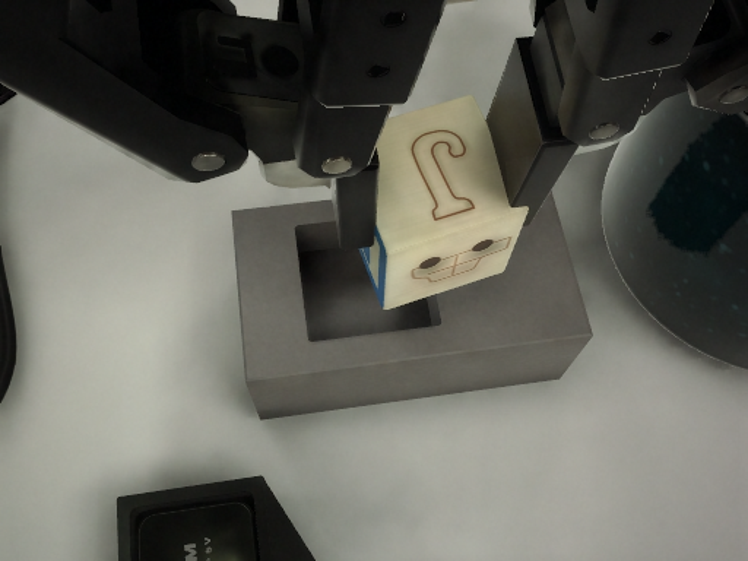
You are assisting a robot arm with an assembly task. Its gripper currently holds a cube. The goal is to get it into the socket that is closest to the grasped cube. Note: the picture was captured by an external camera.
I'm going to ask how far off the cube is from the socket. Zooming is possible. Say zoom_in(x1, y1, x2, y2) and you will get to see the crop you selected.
zoom_in(200, 70, 660, 530)
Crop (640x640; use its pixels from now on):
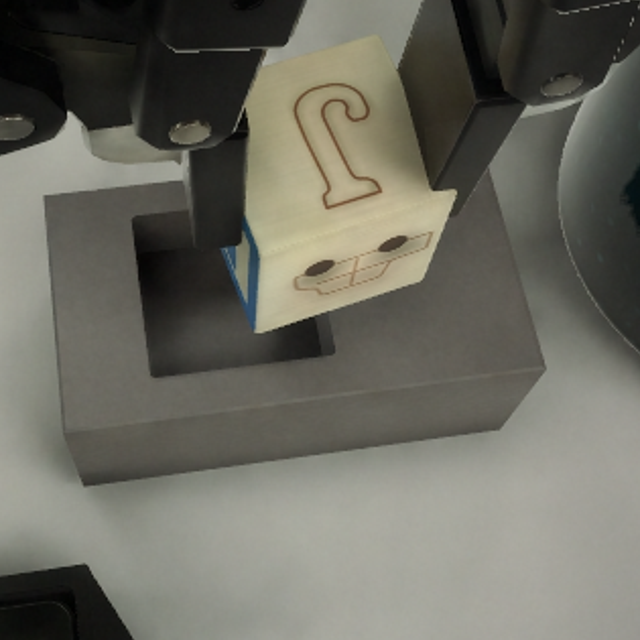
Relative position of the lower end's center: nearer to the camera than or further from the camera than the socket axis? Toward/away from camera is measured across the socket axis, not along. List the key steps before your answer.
Lower end at [307, 232], socket at [230, 283]
Gap along the axis ≈ 14.1 mm
Pushed straight in, it lands at [301, 270]
Its miss has a component of 20.9 px further from the camera
Scale that way ≈ 5.04 px/mm
Offset = 20.9 / 5.04 = 4.1 mm
Answer: further
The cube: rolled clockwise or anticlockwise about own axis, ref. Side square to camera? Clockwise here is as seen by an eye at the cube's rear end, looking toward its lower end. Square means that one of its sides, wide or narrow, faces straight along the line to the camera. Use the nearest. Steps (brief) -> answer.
Across its lower end, its midline runs from [223, 258] to [389, 206]
Square to the camera, that would run from [220, 219] to [396, 245]
So it's rolled about 29° anticlockwise
Answer: anticlockwise
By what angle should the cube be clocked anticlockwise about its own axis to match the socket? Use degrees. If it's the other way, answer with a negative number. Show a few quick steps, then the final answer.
Across its lower end, its midline runs from [223, 258] to [389, 206]
Matched to the socket, that would run from [219, 243] to [394, 221]
So it's rolled about 11° anticlockwise
Answer: -11
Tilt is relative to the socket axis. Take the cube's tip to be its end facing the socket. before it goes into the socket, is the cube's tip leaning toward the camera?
no
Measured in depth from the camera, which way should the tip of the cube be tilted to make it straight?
Toward the camera
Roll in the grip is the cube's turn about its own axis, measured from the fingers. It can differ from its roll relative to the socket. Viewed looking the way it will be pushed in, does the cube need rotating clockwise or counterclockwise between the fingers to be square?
clockwise
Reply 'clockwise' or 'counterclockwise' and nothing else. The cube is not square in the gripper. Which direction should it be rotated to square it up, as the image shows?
clockwise
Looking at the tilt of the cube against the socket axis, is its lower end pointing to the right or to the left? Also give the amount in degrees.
1 degree right
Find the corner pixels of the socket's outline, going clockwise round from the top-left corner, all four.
[130, 216], [304, 196], [336, 354], [150, 378]
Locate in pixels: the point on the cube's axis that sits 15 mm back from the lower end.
[314, 188]
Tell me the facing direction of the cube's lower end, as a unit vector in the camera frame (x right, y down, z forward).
[-0.01, 0.40, 0.91]
